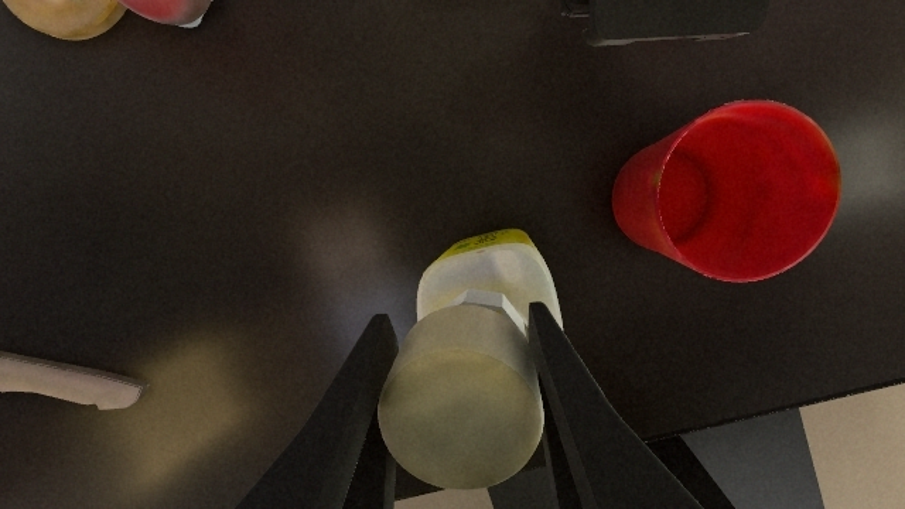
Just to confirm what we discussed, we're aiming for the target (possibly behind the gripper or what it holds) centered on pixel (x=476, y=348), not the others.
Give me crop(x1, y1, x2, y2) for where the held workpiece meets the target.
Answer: crop(390, 260, 610, 480)
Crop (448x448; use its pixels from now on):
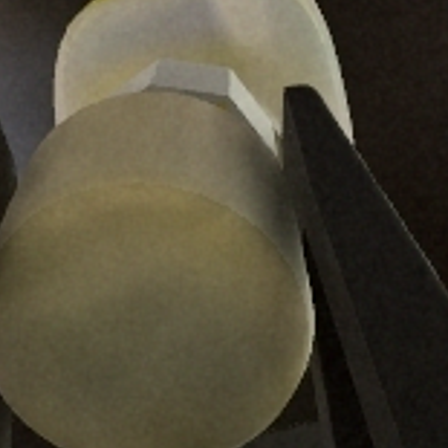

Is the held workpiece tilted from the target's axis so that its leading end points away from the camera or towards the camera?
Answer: Towards

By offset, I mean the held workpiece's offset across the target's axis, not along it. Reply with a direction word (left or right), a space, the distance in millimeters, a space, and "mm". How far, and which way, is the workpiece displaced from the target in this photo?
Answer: left 2 mm

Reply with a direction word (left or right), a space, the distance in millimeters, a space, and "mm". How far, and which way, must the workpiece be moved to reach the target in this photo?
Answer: right 2 mm

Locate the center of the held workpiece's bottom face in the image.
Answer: (153, 222)

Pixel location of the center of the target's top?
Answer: (176, 181)

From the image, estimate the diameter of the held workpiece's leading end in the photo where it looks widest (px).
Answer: 278 px

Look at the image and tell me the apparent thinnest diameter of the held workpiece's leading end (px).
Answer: 248 px

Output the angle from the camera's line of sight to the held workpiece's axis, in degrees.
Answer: 31°

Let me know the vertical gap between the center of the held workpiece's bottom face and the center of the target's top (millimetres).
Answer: 16 mm

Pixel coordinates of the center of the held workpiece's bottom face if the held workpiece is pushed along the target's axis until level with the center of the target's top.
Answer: (162, 176)

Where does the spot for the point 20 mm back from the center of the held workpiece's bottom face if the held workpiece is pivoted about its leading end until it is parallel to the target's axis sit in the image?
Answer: (135, 306)

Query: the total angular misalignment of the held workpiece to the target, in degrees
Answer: 8°
